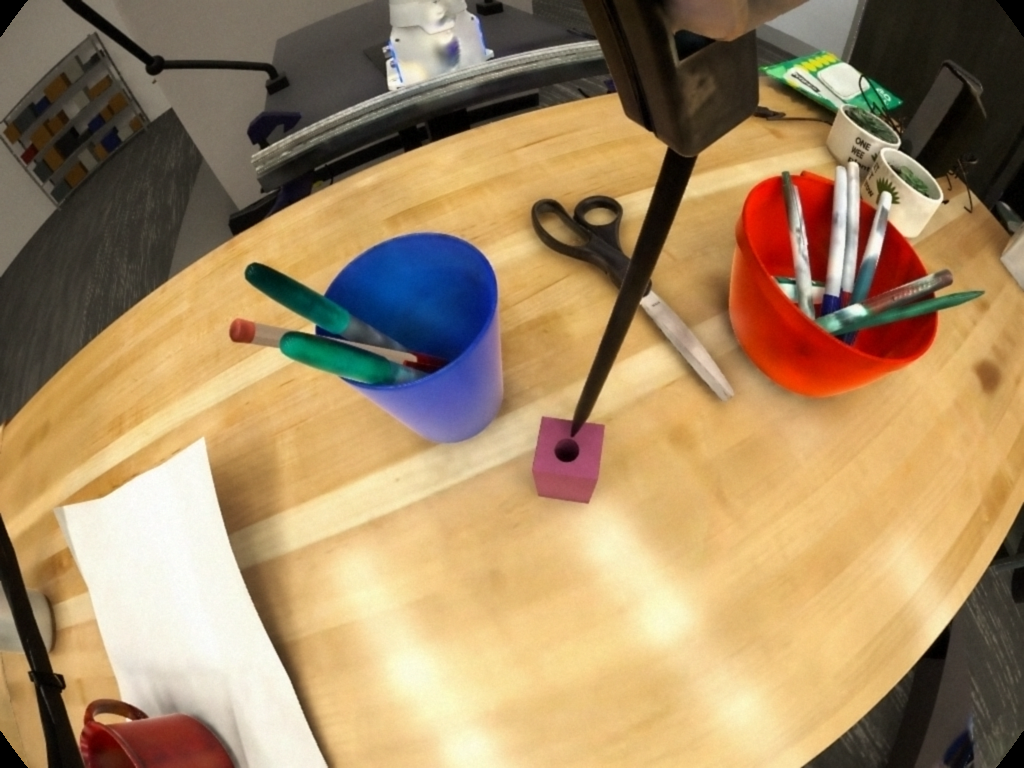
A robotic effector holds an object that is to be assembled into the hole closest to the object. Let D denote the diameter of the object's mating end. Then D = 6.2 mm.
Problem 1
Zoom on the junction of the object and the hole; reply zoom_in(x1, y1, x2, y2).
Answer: zoom_in(510, 380, 610, 480)
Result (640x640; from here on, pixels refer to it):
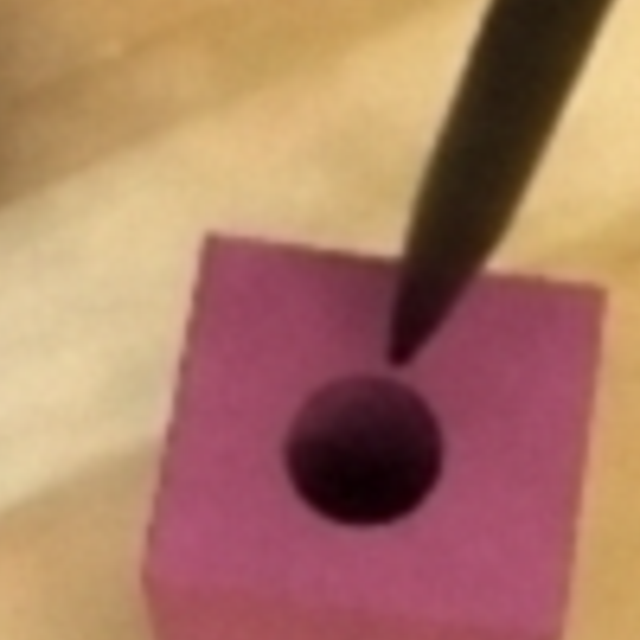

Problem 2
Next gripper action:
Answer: Tilt the object's tail end 9 degrees to the left and 7 degrees nearer to the camera, pivoting on its lower end. Move the object 0.2 cm to the left and 0.6 cm nearer to the camera. Then push it straight in.

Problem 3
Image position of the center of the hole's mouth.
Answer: [364, 450]

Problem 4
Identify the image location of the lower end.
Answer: [398, 356]

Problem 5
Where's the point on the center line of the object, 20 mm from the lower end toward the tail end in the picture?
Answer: [461, 214]

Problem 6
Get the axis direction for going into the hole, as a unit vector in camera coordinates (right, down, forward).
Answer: [0.11, 0.43, 0.89]

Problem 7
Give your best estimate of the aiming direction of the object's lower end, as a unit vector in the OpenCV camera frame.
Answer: [-0.06, 0.53, 0.85]

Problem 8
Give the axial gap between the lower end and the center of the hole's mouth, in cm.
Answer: 0.1 cm

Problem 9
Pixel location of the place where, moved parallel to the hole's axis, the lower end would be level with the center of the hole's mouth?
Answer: [398, 359]
